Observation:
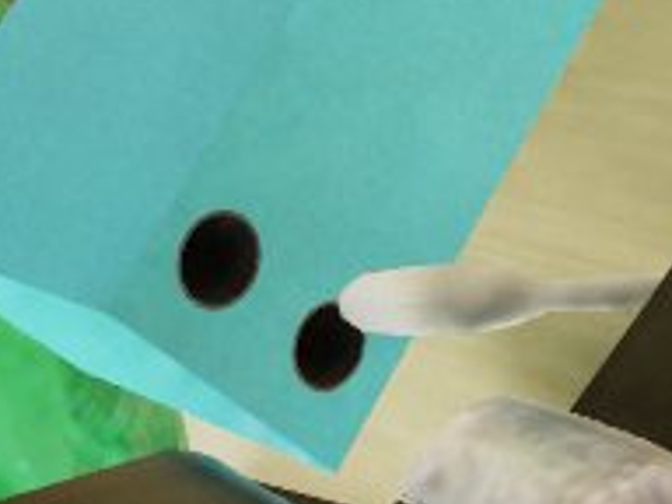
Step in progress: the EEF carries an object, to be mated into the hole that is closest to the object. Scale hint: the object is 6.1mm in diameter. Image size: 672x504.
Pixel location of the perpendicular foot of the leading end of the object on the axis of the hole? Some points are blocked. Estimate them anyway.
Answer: (393, 311)

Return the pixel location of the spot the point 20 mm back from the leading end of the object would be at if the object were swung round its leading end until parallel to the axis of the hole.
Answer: (498, 350)

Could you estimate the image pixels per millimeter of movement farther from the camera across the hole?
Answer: 7.6

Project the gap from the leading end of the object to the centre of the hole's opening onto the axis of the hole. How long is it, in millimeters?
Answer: 28.0 mm

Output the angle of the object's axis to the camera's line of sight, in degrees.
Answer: 49

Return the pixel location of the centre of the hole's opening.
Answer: (219, 260)

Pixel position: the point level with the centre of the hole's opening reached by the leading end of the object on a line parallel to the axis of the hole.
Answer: (173, 252)

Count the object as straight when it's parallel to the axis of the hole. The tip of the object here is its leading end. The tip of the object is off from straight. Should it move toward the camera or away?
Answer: away

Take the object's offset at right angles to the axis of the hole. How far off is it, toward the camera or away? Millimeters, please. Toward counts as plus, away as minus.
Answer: +6.0 mm

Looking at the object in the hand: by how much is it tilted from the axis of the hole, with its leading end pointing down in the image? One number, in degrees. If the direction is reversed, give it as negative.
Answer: 14

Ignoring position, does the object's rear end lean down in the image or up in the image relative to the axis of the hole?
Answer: up

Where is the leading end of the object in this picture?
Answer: (346, 304)

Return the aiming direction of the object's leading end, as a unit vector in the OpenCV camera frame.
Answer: [-0.80, 0.05, 0.59]
